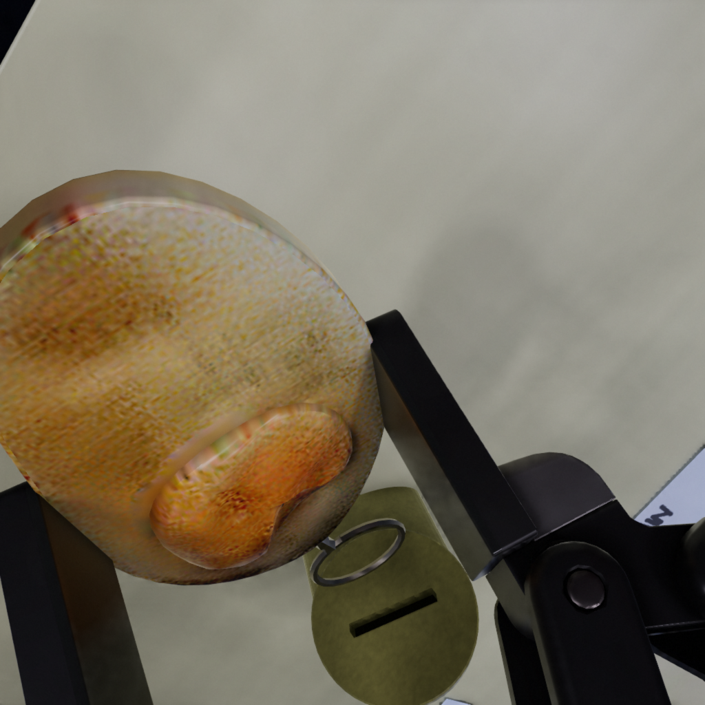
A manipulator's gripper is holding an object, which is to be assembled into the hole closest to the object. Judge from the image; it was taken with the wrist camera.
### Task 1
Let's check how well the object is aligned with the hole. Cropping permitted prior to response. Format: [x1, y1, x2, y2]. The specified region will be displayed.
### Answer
[210, 380, 530, 700]
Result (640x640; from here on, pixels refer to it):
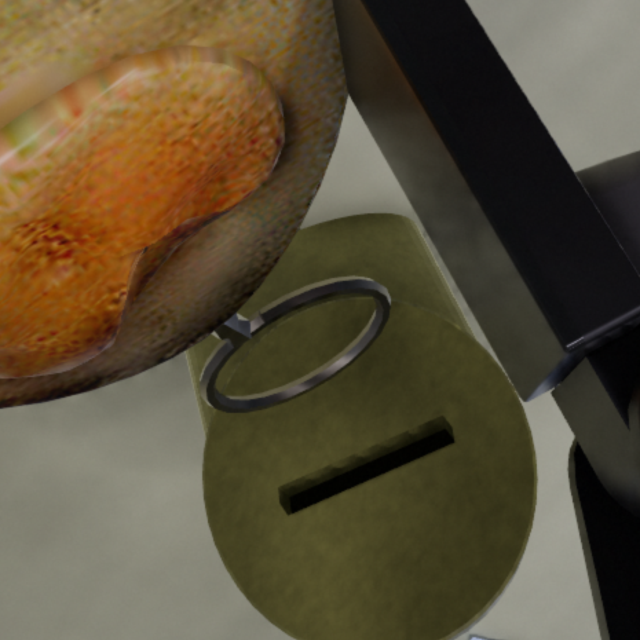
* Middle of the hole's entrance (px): (366, 464)
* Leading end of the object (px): (317, 381)
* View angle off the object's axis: 21°
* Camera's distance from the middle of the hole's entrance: 20.0 cm
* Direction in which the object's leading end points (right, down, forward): [0.21, 0.60, 0.77]

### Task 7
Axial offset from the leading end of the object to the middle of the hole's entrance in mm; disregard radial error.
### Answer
Hard to tell from nearly end-on: roughly 19 to 40 mm. A side view would settle it.
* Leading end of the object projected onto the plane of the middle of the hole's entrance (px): (343, 423)
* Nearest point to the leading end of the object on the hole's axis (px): (343, 428)

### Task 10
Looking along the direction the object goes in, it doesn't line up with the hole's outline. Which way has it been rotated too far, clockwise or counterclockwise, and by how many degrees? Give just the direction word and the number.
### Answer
counterclockwise 6

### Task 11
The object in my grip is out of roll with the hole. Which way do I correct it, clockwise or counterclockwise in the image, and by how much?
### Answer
Clockwise, by 6°.

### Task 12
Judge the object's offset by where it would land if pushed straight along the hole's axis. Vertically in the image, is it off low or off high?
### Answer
High

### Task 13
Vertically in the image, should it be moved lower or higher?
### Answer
Lower

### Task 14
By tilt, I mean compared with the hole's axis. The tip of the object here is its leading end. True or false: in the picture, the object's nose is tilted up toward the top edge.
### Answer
False

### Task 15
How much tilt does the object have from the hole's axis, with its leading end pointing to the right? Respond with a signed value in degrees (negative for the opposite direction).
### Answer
4

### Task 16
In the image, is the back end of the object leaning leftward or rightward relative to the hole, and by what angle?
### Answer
Leftward, 4°
